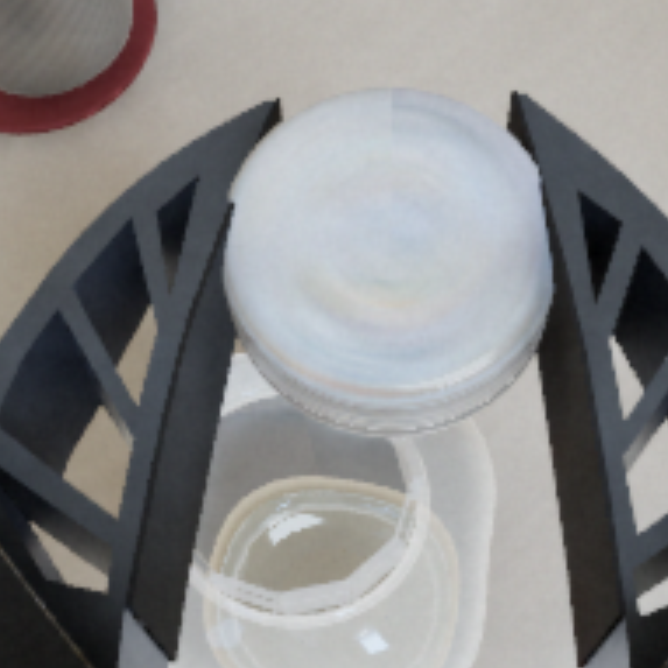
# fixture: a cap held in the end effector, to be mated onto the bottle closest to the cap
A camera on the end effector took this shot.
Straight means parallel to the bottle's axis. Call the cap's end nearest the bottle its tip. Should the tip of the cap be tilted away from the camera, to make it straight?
No
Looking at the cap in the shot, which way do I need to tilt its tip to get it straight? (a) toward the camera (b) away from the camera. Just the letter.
a
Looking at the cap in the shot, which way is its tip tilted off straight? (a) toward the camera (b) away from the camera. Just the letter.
b
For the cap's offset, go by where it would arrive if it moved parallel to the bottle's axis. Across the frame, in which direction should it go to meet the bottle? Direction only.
left
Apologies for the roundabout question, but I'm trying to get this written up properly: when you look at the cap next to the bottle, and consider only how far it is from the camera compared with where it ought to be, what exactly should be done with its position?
Move it closer to the camera
